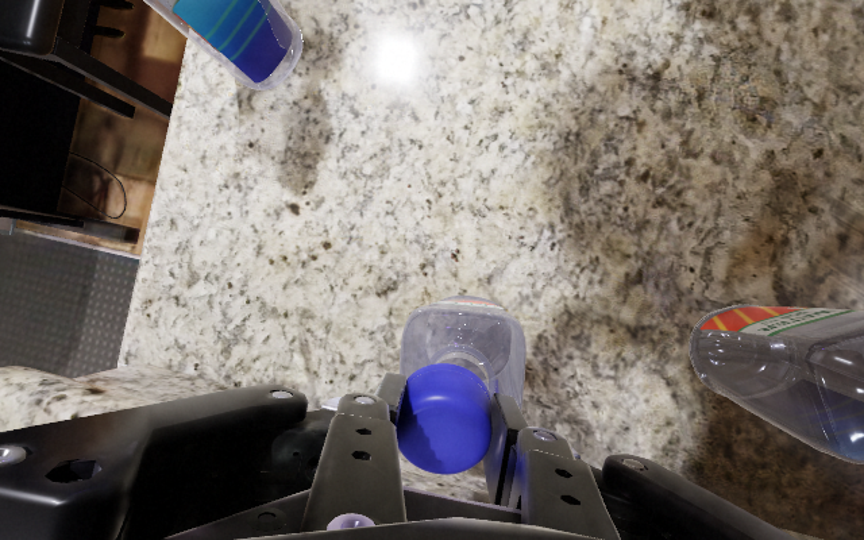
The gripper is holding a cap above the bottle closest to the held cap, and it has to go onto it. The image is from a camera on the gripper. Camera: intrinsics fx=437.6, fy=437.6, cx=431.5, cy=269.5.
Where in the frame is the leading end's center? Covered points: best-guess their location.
(445, 402)

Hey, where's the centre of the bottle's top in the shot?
(457, 389)

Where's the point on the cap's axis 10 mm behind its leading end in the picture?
(443, 421)

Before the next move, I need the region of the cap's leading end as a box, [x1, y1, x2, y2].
[399, 362, 491, 439]

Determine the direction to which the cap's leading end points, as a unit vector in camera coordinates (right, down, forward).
[0.09, -0.33, 0.94]

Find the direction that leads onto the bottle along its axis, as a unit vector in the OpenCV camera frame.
[0.12, 0.03, 0.99]

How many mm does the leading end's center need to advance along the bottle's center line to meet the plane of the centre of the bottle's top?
Can't tell exactly when looking along the axis: roughly 19 to 39 mm. A side view would help.

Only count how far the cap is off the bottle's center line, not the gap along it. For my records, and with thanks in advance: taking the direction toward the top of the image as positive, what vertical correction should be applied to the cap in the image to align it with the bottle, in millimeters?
-2.6 mm

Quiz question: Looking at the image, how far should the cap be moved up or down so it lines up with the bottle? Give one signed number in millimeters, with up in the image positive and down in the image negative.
-2.6 mm

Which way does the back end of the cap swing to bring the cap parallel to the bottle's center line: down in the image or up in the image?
up

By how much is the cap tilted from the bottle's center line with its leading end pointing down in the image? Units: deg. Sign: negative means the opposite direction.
-21

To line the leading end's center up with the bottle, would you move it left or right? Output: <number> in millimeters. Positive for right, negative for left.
+2.3

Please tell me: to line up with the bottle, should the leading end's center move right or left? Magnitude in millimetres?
2.3 mm right
